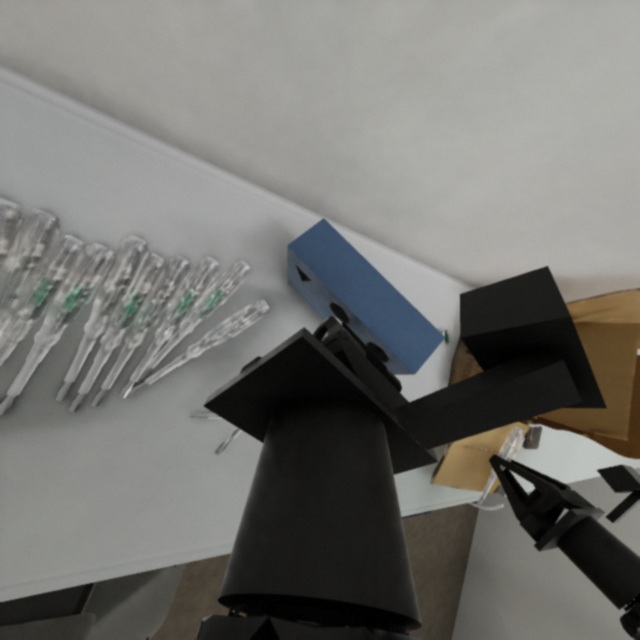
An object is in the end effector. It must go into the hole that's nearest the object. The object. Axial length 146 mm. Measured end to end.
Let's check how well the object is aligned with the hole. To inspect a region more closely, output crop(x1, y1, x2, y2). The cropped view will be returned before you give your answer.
crop(290, 240, 390, 340)
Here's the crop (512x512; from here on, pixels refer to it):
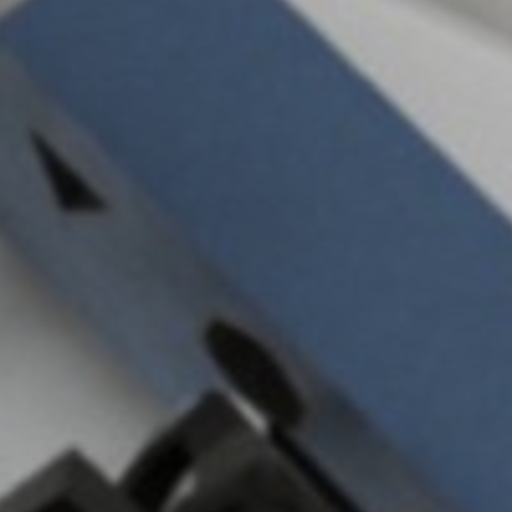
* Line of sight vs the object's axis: 80°
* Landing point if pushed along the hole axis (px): (266, 388)
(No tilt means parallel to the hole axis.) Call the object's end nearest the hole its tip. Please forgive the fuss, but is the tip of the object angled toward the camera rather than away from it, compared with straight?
Yes
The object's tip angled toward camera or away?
toward
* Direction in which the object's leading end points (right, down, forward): [0.67, -0.73, 0.12]
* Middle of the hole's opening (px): (254, 374)
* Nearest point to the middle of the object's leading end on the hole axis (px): (232, 395)
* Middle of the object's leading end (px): (244, 409)
